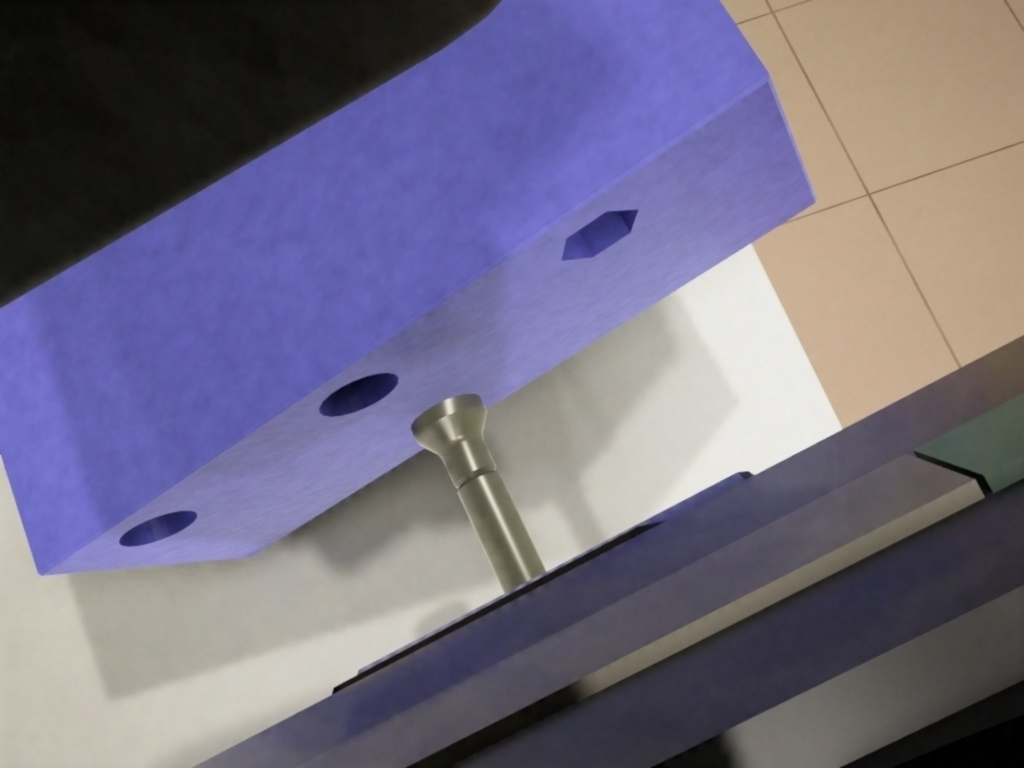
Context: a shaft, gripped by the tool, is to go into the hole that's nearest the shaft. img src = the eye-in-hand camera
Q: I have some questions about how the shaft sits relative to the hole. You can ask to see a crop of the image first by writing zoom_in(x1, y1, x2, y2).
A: zoom_in(180, 200, 550, 570)
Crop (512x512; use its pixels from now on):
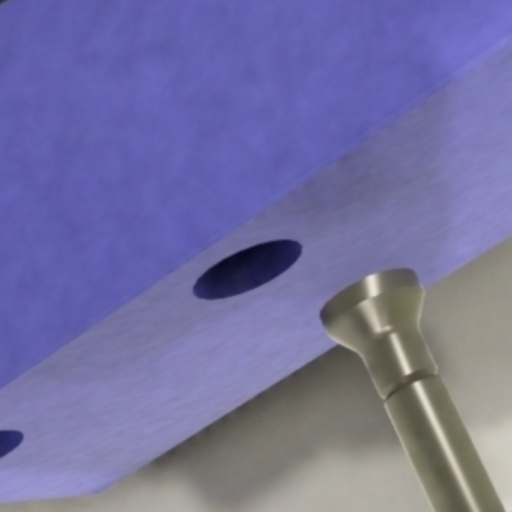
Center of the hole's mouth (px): [248, 270]
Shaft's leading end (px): [366, 291]
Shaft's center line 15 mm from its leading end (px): [431, 429]
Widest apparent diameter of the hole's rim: 118 px
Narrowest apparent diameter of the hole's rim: 40 px
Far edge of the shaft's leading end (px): [371, 306]
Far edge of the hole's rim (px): [258, 287]
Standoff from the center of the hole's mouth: 7.2 mm
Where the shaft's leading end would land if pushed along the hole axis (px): [335, 227]
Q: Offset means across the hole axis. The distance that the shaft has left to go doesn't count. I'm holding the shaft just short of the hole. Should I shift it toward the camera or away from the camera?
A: I should shift it away from the camera.
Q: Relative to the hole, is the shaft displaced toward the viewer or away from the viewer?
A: Toward the viewer
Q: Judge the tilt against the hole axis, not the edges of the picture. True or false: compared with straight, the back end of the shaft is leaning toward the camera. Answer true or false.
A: true
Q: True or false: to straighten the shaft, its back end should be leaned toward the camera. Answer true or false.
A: false
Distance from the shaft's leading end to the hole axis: 9.5 mm
